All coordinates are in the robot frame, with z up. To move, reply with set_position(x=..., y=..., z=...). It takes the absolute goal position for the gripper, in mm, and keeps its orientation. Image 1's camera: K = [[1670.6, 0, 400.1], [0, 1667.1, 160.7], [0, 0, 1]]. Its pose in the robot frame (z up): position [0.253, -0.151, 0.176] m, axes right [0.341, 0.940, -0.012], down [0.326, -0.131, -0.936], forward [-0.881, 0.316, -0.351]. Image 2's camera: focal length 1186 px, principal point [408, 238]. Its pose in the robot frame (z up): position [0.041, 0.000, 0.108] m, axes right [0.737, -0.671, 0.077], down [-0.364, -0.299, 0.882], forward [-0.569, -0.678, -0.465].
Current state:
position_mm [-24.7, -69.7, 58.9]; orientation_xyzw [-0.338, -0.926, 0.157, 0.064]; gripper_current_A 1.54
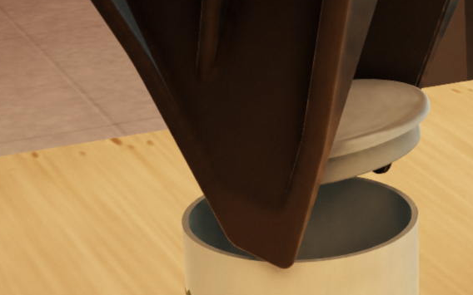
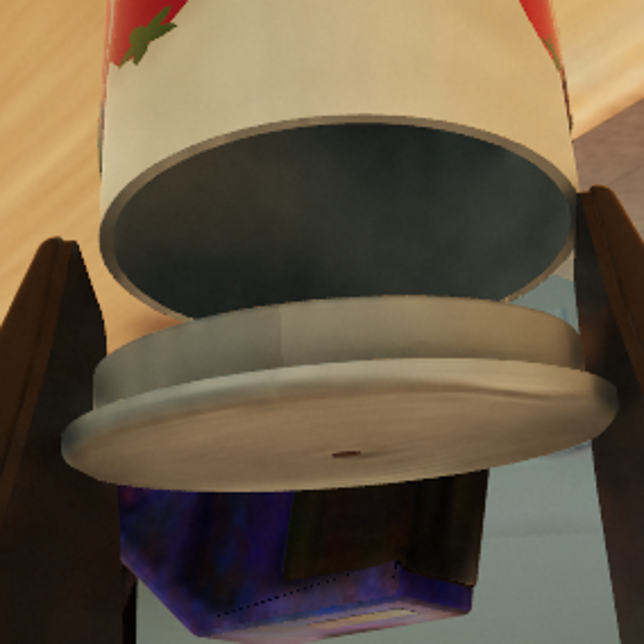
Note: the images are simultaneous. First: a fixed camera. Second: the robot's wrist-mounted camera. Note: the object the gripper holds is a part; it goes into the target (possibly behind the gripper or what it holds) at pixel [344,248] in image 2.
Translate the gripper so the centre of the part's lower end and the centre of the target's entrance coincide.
set_position(x=-25.5, y=-71.9, z=46.4)
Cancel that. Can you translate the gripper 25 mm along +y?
set_position(x=-24.7, y=-44.7, z=58.9)
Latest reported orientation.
[-0.338, -0.926, 0.157, 0.064]
